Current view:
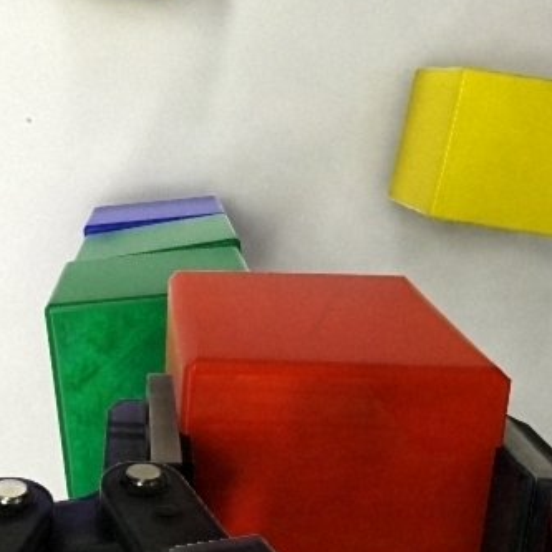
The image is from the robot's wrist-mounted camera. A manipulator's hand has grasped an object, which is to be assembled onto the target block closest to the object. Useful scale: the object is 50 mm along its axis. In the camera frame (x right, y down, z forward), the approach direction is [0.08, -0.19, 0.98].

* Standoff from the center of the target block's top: 0.97 cm
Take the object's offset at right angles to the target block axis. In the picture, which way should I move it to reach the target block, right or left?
left
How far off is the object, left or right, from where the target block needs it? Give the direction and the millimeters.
26.6 mm right
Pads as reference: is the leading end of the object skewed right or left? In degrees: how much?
0 degrees
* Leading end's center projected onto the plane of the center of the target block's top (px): [274, 366]
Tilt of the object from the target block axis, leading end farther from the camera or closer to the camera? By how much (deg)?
Closer, 5 degrees
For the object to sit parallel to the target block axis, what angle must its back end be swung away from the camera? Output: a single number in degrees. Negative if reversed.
-5
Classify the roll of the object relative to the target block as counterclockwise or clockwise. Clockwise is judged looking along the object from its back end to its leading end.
Clockwise
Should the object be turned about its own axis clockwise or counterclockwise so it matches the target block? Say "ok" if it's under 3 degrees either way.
Counterclockwise
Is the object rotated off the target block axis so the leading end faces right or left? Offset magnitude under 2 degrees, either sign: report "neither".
neither
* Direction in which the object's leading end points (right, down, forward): [0.06, -0.26, 0.96]
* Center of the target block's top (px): [161, 400]
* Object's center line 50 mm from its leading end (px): [334, 509]
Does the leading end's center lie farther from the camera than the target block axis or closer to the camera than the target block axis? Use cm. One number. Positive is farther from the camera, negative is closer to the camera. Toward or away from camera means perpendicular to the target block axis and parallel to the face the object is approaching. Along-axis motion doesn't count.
-0.25
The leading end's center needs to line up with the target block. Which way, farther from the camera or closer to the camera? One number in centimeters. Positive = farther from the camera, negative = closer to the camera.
0.25
